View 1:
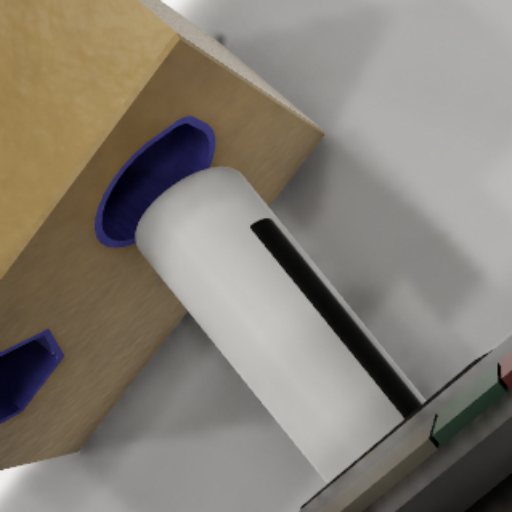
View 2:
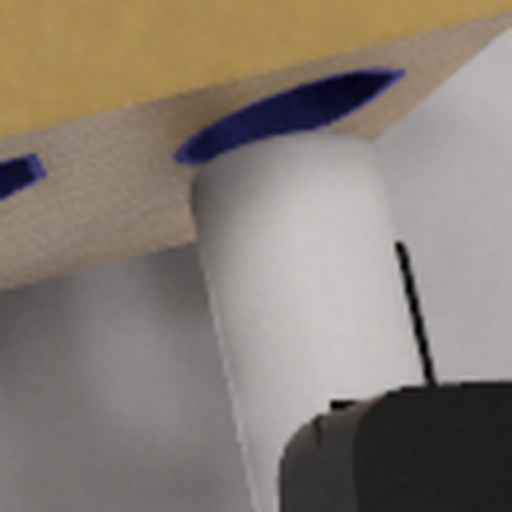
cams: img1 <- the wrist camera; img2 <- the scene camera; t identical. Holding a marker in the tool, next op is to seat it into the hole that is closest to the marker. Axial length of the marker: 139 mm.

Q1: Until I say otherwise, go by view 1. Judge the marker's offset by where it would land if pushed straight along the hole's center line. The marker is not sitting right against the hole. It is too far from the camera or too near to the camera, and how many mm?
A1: Too far from the camera, by 3.6 mm.
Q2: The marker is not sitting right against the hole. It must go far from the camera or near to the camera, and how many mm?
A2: Near to the camera, by 3.6 mm.
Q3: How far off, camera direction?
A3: 3.6 mm too far from the camera.
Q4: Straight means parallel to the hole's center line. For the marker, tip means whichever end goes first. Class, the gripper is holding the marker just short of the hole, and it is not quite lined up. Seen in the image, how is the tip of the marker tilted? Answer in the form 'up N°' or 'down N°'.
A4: up 10°
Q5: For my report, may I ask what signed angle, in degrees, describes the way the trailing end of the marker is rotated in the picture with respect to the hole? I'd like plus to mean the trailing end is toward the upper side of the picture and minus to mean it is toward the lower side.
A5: -10°
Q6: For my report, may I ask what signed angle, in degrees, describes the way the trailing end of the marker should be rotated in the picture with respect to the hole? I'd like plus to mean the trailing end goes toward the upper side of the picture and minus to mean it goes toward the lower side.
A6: +10°
